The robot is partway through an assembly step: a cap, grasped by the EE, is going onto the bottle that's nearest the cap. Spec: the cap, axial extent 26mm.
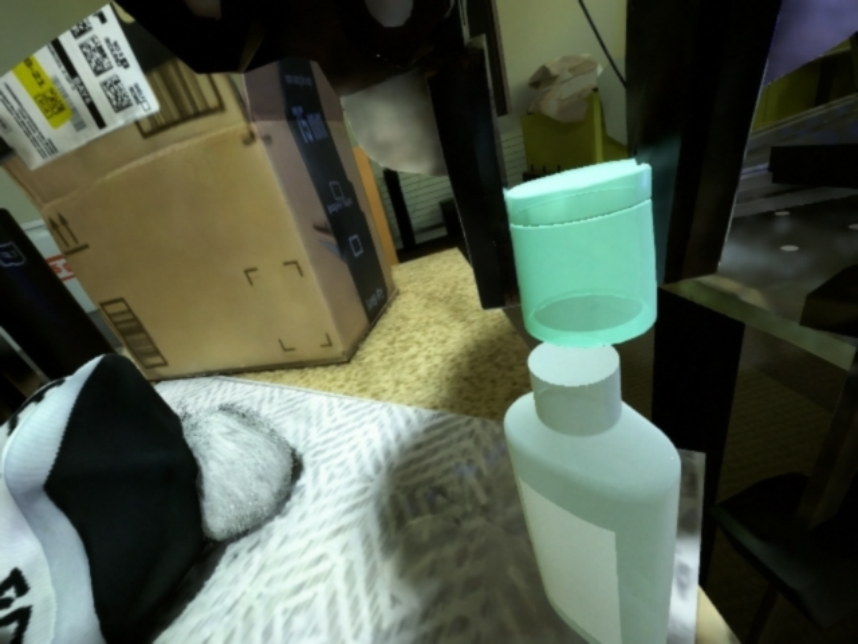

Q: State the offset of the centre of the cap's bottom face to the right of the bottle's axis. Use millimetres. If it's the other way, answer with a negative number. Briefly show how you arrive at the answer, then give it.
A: Lower end at [585, 317], bottle at [571, 358]
Gap along the axis ≈ 9.9 mm
Pushed straight on, it lands at [589, 360]
Its miss has a component of 17.6 px right
Scale that way ≈ 5.32 px/mm
Offset = 17.6 / 5.32 = 3.3 mm
Answer: 3.3
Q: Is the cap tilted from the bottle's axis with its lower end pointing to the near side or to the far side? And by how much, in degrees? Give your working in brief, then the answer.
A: Lower end at [585, 317]
20 mm back along its center line: [576, 210]
If it were straight, that would be at [577, 212]
The difference has a component of 1.6 px to the far side
At about 1.52 px/mm, that's 1.6 / 1.52 = 1.1 mm
Its upper end leans asin(1.1 / 20) = 3° that way, so its lower end points to the near side
Answer: Near side, 3 degrees
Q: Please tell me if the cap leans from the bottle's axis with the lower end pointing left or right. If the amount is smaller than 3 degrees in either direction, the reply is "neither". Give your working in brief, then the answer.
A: Lower end at [585, 317]
20 mm back along its center line: [576, 210]
If it were straight, that would be at [577, 212]
The difference has a component of 0.8 px left
At about 6.64 px/mm, that's 0.8 / 6.64 = 0.1 mm
Its upper end leans asin(0.1 / 20) = 0° that way
Answer: neither
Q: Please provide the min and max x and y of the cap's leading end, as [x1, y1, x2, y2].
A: [525, 293, 656, 348]
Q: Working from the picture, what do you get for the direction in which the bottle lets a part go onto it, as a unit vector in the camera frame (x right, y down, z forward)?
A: [0.26, 0.86, 0.43]
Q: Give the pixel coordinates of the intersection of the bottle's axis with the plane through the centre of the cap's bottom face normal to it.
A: [566, 316]
